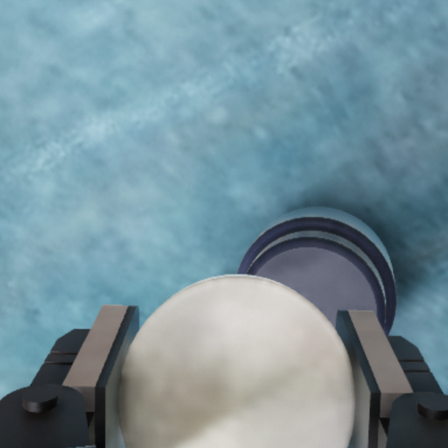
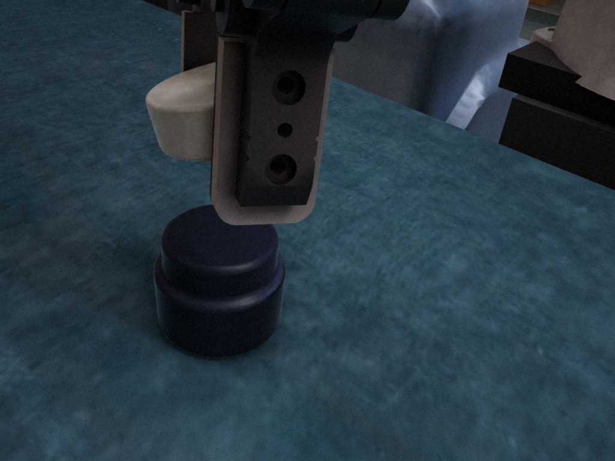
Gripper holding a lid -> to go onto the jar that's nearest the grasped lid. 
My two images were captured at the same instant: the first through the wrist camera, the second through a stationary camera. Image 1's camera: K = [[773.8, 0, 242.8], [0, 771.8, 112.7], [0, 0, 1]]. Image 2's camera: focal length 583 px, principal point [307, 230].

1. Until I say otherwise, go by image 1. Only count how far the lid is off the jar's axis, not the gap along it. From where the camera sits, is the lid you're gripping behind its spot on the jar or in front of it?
Behind

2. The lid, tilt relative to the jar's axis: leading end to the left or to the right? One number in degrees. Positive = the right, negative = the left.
-5

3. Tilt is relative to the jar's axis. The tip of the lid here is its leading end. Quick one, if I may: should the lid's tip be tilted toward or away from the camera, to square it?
Toward

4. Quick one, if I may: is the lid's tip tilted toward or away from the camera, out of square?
Away
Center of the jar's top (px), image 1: [310, 312]
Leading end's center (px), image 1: [237, 385]
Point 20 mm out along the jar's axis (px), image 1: [302, 341]
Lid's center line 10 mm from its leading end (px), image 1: [237, 395]
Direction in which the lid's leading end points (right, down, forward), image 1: [-0.01, 0.17, 0.98]
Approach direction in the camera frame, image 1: [0.16, -0.04, 0.99]
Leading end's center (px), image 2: [241, 127]
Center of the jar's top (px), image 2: [220, 233]
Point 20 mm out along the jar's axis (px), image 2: [220, 174]
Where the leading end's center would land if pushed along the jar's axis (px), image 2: [238, 252]
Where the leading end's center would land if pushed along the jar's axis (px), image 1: [265, 321]

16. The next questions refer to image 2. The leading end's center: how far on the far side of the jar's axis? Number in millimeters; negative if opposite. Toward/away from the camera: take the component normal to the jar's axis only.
-9.4
